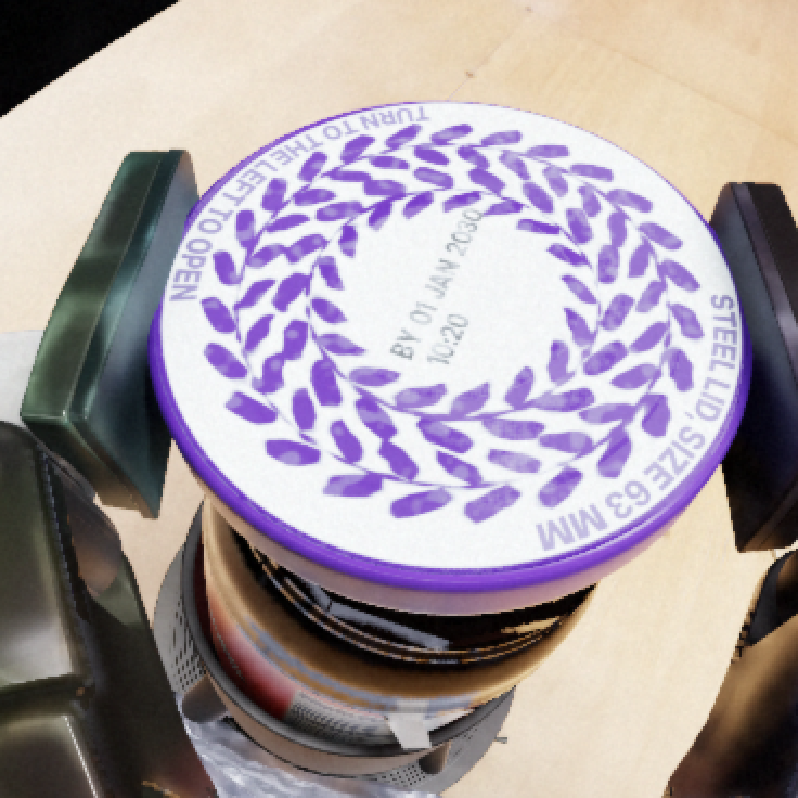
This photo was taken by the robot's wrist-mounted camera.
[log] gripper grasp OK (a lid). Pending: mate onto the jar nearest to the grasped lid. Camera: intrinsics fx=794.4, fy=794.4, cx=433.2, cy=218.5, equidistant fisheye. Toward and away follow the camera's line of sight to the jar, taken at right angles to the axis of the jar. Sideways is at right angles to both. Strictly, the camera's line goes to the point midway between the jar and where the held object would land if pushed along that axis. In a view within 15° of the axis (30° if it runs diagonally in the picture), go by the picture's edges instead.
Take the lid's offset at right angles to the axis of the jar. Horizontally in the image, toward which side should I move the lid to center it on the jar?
The right.
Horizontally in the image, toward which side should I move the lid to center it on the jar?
The right.
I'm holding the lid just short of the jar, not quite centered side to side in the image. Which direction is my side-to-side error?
Leftward.
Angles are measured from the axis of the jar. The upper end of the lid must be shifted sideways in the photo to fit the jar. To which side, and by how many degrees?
Right, 11°
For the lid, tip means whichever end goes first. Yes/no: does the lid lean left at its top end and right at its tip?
yes
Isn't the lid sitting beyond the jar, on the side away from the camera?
No
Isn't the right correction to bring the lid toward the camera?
No
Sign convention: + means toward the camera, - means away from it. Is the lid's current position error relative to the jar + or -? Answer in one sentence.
The error is +.
